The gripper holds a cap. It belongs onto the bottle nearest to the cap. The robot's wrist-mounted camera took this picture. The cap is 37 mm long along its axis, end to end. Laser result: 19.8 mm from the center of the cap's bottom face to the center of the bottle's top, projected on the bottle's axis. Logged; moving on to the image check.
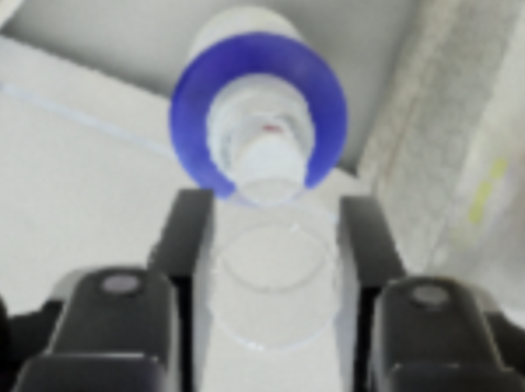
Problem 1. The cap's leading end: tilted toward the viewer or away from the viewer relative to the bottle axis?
Away

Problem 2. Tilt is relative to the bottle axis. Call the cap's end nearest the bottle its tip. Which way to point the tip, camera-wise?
Toward the camera.
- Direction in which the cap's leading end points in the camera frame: [-0.07, -0.22, 0.97]

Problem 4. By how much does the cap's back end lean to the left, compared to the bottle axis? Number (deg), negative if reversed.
+1
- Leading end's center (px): x=272, y=236
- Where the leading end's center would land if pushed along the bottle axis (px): x=267, y=205
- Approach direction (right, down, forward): [-0.12, -0.34, 0.93]

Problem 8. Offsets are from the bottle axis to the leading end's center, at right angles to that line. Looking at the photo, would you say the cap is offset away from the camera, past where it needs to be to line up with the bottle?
Yes

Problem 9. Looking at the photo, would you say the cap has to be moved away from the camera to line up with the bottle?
No
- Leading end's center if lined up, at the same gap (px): x=274, y=198
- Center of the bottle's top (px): x=269, y=171
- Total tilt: 8°
